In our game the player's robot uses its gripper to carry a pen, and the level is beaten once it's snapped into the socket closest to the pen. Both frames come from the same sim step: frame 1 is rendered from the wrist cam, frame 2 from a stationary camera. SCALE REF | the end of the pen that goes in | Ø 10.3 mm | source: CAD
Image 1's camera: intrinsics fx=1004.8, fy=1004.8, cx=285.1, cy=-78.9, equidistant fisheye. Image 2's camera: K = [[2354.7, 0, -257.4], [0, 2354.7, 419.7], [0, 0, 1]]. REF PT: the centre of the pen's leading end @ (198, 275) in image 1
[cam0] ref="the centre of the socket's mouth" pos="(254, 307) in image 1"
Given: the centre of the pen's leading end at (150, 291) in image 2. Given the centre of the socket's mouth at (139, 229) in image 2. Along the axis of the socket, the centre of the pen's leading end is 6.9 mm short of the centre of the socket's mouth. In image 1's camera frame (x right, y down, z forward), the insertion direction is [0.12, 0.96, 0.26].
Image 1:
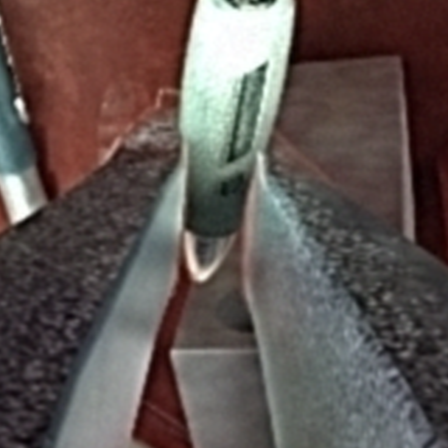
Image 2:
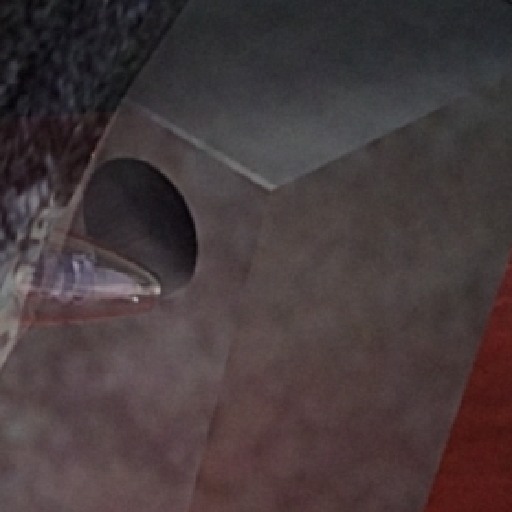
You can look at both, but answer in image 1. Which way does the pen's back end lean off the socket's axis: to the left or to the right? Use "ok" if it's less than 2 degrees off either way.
Right

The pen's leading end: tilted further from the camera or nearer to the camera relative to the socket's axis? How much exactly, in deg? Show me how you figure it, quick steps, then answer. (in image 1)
If it were straight, the pen would be seen about 56° from end-on
It's seen about 32° from end-on
Its back end leans 56 - 32 = 24° nearer to the camera, so its leading end points further from the camera
=> Further, 24 degrees

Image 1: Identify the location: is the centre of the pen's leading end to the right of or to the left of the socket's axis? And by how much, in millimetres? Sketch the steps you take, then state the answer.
Leading end at (198, 275), socket at (254, 307)
Gap along the axis ≈ 6.9 mm
Pushed straight in, it lands at (206, 312)
Its miss has a component of 48.7 px to the left
Scale that way ≈ 6.76 px/mm
Offset = 48.7 / 6.76 = 7.2 mm
=> Left, 7.2 mm
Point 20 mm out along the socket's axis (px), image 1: (235, 194)
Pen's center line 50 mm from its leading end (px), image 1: (241, 32)
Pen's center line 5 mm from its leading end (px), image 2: (100, 283)
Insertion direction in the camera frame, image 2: [0.76, -0.37, 0.54]
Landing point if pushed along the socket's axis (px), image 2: (209, 261)
